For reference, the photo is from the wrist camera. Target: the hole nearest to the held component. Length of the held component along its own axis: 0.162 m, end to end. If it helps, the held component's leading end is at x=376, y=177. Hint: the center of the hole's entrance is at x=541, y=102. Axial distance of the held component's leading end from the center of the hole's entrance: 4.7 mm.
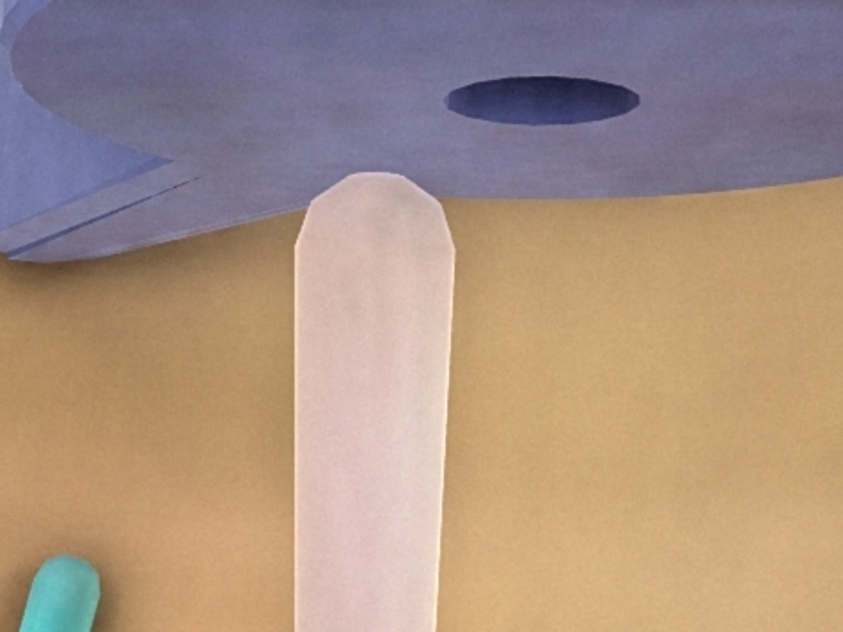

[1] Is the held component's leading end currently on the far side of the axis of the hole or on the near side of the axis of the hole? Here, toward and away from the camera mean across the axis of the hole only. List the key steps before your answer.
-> Leading end at x=376, y=177, hole at x=541, y=102
Gap along the axis ≈ 4.7 mm
Pushed straight in, it lands at x=378, y=72
Its miss has a component of 28.1 px to the near side
Scale that way ≈ 5.44 px/mm
Offset = 28.1 / 5.44 = 5.2 mm
Answer: near side

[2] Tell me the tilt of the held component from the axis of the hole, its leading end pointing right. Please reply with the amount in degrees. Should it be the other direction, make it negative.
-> 1

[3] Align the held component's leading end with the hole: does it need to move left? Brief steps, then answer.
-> Leading end at x=376, y=177, hole at x=541, y=102
Gap along the axis ≈ 4.7 mm
Pushed straight in, it lands at x=378, y=72
Its miss has a component of 163.5 px left
Scale that way ≈ 20.77 px/mm
Offset = 163.5 / 20.77 = 7.9 mm
Answer: no

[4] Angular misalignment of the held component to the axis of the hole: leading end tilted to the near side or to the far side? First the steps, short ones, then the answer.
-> If it were straight, the held component would be seen about 79° from end-on
It's seen about 101° from end-on
Its rear end leans 101 - 79 = 22° to the far side, so its leading end points to the near side
Answer: near side

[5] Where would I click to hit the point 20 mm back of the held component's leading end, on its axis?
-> x=369, y=563

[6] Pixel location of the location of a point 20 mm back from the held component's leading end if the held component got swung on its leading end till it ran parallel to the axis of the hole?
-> x=367, y=601

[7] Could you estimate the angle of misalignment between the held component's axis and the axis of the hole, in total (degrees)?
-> 22 degrees
